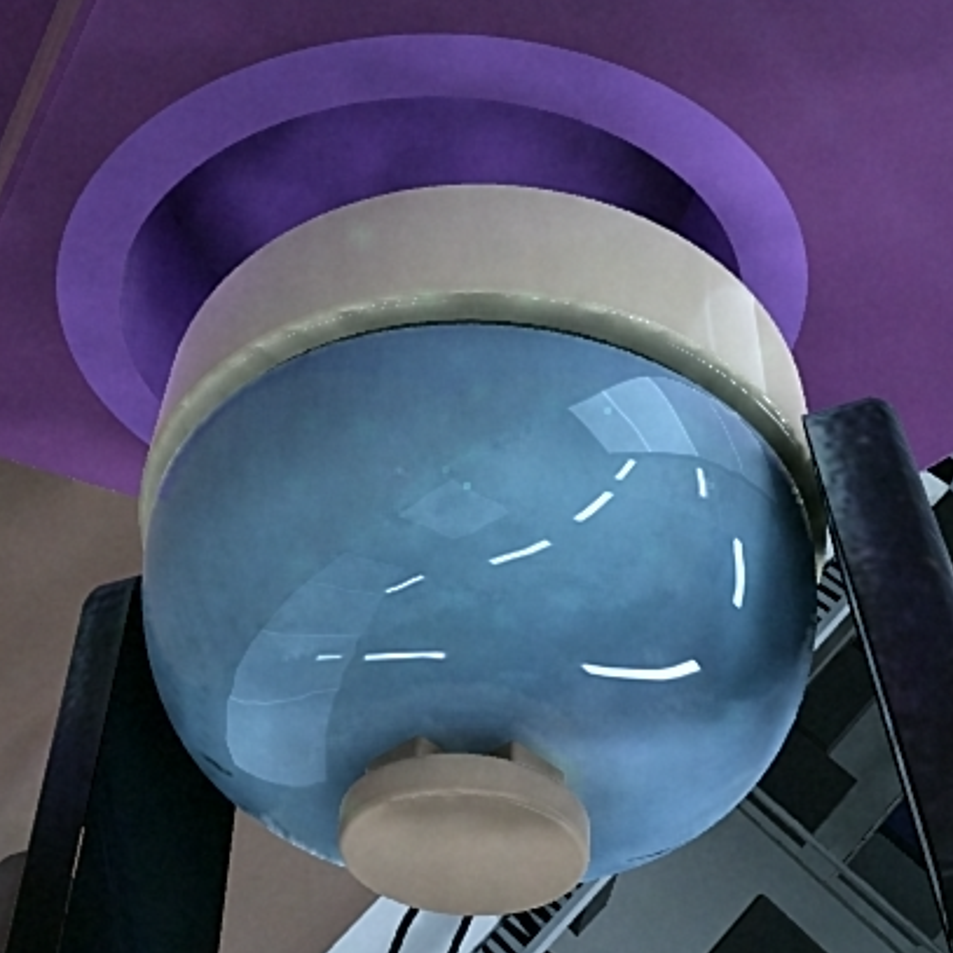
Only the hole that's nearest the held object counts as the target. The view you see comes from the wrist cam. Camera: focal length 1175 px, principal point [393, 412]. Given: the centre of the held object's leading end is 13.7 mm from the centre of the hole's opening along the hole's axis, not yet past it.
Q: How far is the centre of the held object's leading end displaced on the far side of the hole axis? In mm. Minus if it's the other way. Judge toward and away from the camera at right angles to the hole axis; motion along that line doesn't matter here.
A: 3

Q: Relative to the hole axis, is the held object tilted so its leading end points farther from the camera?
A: Yes

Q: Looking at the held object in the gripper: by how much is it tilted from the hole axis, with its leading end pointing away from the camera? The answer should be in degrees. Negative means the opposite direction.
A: 13

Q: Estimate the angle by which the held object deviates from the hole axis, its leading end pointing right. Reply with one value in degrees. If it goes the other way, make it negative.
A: 3

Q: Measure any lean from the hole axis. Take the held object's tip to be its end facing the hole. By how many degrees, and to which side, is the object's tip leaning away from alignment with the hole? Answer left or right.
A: 3 degrees, right

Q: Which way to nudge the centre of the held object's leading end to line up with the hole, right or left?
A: Left

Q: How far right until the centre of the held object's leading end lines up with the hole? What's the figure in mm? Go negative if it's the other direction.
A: -5

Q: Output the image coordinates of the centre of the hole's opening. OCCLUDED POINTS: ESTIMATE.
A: [428, 342]

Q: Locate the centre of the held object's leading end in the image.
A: [478, 457]

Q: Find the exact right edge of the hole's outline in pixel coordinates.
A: [737, 335]

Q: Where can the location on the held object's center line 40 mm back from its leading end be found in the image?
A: [464, 798]

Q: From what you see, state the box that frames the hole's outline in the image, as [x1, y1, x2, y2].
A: [120, 97, 743, 503]

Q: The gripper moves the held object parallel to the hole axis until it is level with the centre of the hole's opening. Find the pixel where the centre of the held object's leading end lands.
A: [474, 357]
